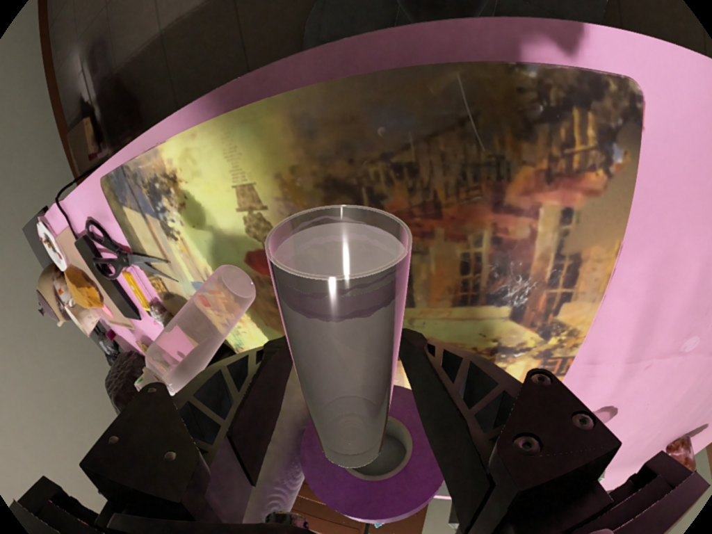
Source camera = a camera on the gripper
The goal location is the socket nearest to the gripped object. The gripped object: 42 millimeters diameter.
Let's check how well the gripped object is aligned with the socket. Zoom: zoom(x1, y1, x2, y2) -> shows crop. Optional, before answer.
zoom(190, 250, 460, 520)
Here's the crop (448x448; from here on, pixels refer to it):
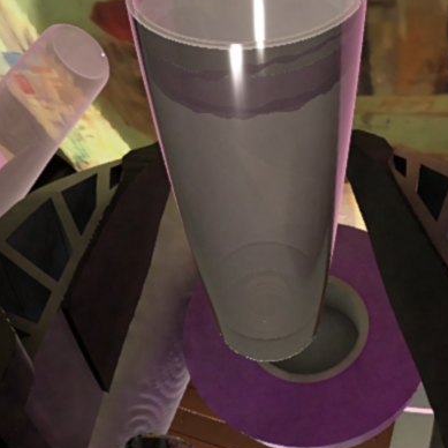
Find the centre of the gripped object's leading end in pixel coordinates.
(268, 313)
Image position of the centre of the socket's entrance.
(306, 325)
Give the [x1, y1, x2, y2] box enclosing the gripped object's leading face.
[215, 268, 320, 361]
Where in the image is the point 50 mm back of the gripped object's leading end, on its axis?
(263, 257)
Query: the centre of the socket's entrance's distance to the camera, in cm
20.6 cm
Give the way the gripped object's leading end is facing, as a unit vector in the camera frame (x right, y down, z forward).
[0.01, 0.82, 0.58]
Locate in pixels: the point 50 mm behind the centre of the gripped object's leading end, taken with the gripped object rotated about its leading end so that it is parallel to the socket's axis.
(242, 258)
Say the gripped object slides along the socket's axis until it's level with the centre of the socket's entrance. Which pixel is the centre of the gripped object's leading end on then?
(270, 318)
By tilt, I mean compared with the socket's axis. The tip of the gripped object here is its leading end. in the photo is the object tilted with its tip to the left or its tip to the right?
left
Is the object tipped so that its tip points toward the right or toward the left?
Its tip points toward the left.
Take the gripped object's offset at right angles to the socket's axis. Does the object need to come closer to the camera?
Yes.
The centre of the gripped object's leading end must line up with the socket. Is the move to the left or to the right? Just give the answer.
Right
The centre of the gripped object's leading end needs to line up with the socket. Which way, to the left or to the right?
Right
